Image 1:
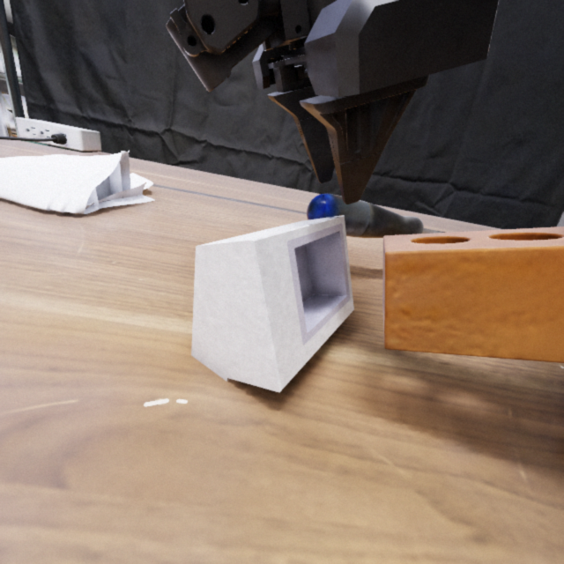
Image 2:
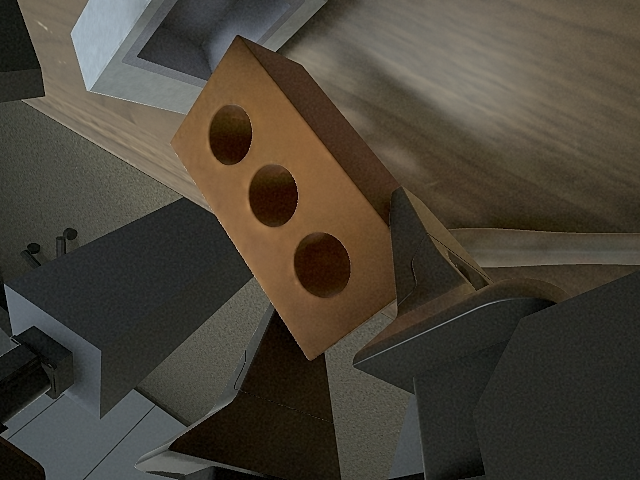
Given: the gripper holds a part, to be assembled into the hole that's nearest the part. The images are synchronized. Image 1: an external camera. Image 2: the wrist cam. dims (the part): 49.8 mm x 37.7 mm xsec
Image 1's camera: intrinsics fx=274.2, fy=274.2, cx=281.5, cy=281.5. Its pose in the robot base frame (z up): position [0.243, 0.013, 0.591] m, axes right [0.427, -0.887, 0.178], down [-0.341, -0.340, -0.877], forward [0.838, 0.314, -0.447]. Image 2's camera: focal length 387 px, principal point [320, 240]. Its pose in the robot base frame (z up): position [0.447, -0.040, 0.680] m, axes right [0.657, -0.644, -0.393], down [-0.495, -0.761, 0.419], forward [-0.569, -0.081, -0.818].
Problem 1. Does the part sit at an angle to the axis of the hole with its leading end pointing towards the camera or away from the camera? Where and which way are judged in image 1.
Towards
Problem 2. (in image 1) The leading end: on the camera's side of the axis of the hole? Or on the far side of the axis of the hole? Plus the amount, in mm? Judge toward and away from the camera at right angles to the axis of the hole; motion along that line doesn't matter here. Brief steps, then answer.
Image 1: leading end at [383, 284], hole at [325, 276]
Image 2: leading end at [236, 102], hole at [214, 31]
Let g be the gap along the axis, d the offset away from image 1's camera, and s the offset downward in image 1
s ≈ 3.9 mm
In image 1 it looks 25.7 mm out along the axis: 0.9 g + 0.43 d - 0.01 s = 25.7
In image 2 it looks -1.6 mm across the axis (right is positive): 0.93 d + 0.37 s = -1.6
Solving: g = 30.2 mm, d = -3.3 mm
So: 3.3 mm to the camera's side
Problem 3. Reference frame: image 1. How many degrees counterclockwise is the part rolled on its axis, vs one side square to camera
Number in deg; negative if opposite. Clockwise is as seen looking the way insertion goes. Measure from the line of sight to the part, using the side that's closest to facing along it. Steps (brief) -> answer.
Across its leading end, its midline runs from [383, 323] to [383, 242]
Square to the camera, that would run from [383, 326] to [383, 242]
So it's rolled about 16° counterclockwise
So: 16
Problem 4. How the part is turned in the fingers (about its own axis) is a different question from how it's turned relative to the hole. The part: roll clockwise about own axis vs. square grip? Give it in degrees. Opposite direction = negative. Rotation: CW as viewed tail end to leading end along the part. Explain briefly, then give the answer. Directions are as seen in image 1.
Across its leading end, its midline runs from [383, 323] to [383, 242]
Square in the fingers, that would run from [383, 321] to [383, 243]
So it's rolled about 5° clockwise
So: 5
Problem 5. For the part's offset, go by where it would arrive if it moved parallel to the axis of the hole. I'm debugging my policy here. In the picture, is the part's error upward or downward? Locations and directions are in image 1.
Downward
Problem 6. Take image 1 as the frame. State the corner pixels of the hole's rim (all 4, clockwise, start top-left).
[294, 248], [339, 230], [346, 296], [307, 333]
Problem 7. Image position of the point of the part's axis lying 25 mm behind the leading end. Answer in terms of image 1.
[447, 284]
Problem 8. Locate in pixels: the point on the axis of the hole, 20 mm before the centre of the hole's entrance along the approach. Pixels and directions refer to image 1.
[363, 276]
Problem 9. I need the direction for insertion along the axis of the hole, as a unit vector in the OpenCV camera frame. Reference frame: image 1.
[-0.83, 0.00, 0.56]
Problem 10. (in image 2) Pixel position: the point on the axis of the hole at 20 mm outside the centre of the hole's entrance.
[230, 72]
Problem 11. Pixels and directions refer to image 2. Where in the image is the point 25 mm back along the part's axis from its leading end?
[270, 148]
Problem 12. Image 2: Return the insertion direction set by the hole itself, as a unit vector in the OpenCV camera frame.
[-0.35, -0.92, 0.18]
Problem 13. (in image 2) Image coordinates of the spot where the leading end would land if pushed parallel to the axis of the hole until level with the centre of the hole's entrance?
[214, 40]
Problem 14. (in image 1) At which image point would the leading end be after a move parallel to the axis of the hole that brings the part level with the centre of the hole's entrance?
[322, 284]
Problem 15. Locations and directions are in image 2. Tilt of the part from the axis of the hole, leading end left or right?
Left
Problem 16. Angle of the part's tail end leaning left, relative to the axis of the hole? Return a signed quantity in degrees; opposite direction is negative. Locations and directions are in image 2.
-14
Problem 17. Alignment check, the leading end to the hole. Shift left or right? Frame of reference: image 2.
Right
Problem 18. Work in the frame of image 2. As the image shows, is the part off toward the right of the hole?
No
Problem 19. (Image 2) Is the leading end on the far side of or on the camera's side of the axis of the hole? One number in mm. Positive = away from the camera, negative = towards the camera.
4.8
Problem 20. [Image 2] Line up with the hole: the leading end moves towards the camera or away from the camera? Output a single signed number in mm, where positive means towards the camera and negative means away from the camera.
4.8
